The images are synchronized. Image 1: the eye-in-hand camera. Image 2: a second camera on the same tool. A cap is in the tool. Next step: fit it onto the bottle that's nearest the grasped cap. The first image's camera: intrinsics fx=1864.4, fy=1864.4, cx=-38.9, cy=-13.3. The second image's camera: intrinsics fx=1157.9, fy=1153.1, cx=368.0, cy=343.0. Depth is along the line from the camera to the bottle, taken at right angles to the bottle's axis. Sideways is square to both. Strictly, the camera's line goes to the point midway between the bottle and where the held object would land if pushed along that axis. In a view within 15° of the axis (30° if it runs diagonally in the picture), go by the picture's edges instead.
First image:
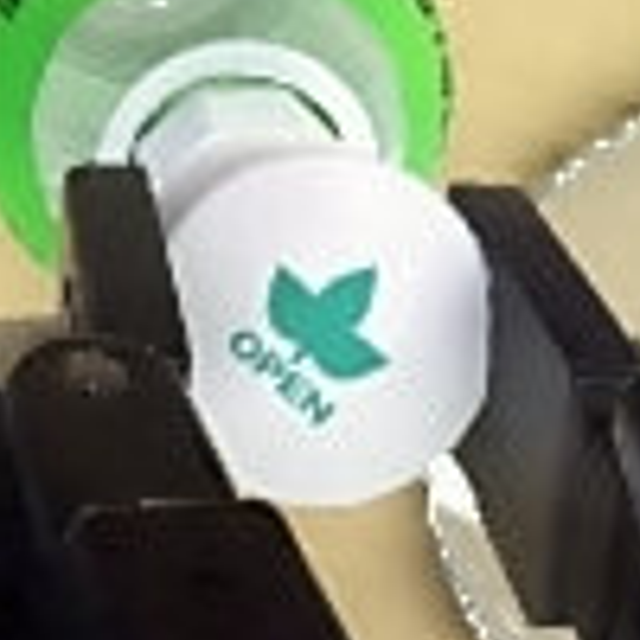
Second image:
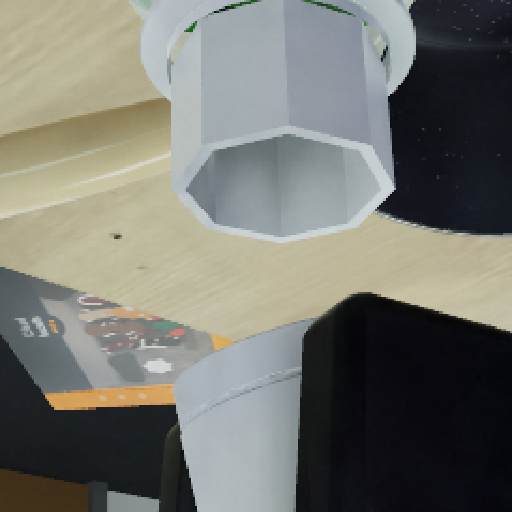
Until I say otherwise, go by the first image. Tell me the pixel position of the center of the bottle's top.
(257, 237)

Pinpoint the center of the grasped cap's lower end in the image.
(277, 289)

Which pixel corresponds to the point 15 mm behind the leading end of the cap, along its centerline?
(308, 315)

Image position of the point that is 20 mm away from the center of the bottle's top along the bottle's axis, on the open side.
(282, 310)

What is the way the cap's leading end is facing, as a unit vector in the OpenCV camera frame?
[0.00, 0.02, 1.00]

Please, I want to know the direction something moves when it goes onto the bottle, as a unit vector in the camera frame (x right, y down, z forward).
[0.03, -0.21, 0.98]

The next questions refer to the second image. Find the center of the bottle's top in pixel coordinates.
(284, 189)

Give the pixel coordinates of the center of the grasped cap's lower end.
(312, 357)

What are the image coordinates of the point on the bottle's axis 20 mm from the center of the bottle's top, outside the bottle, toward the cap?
(291, 353)

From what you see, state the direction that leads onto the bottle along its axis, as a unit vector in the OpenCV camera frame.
[-0.07, -0.91, 0.40]

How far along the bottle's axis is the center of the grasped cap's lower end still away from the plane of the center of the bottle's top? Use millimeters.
20 mm

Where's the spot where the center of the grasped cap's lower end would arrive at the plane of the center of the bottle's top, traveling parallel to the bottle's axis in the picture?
(304, 191)

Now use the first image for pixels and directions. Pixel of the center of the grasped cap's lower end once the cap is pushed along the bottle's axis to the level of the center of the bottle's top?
(252, 217)

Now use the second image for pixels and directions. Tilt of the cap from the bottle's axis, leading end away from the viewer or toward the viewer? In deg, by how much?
8 deg toward

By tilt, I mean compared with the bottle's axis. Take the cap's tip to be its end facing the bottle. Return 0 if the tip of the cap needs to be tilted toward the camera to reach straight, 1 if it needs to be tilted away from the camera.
1

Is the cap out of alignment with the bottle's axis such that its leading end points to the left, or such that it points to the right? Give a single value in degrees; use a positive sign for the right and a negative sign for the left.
-11

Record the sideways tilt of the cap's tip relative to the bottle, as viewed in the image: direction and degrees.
Left, 11°
